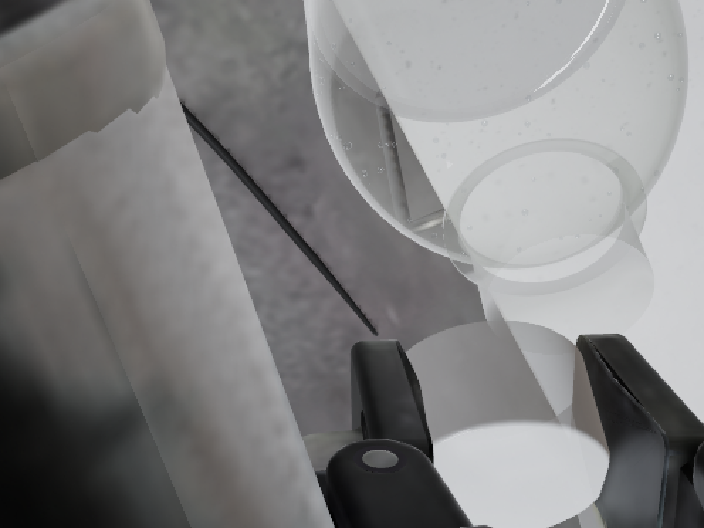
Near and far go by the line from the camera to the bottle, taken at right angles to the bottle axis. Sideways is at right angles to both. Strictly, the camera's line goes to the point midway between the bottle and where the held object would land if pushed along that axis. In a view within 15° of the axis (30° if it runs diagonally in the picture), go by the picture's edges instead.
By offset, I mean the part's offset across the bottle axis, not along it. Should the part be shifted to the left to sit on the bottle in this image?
No
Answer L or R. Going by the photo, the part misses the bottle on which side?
L
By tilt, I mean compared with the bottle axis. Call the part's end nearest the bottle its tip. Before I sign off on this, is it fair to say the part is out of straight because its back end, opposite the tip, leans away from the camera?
Yes
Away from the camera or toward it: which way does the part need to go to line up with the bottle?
toward
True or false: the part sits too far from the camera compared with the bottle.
True
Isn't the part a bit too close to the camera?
No
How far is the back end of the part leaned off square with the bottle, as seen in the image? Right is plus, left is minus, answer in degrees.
-2°
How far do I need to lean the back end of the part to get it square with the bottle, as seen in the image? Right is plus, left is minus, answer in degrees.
2°
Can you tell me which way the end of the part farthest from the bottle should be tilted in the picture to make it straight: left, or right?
Right
